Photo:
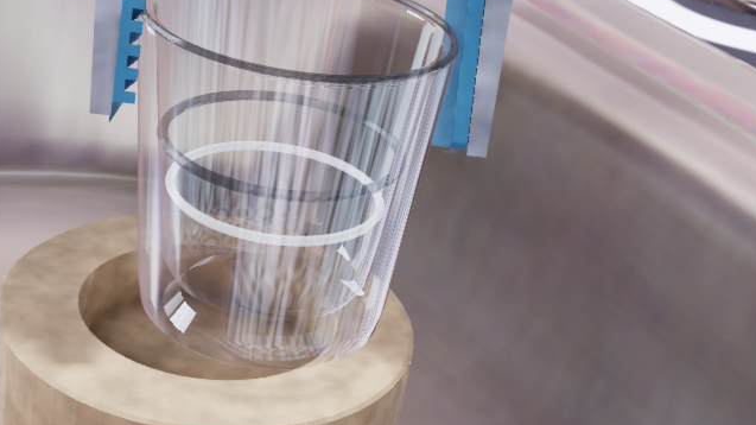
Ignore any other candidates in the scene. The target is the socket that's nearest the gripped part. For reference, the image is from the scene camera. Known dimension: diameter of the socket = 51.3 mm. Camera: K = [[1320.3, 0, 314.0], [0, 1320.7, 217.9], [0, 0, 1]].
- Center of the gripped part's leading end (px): (259, 307)
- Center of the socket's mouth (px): (209, 306)
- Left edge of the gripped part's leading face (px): (140, 292)
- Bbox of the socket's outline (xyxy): [78, 244, 337, 380]
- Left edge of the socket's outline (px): (79, 290)
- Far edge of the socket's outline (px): (219, 246)
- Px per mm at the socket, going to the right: 5.1
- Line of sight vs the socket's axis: 59 degrees
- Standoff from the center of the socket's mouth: 1 mm
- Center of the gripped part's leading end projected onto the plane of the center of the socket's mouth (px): (258, 313)
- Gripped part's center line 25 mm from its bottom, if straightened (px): (275, 194)
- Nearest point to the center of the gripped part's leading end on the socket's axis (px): (209, 300)
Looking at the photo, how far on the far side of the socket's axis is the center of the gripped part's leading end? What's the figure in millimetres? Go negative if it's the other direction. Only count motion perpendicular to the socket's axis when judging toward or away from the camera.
0
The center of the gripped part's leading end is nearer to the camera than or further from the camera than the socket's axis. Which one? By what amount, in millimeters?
0 mm
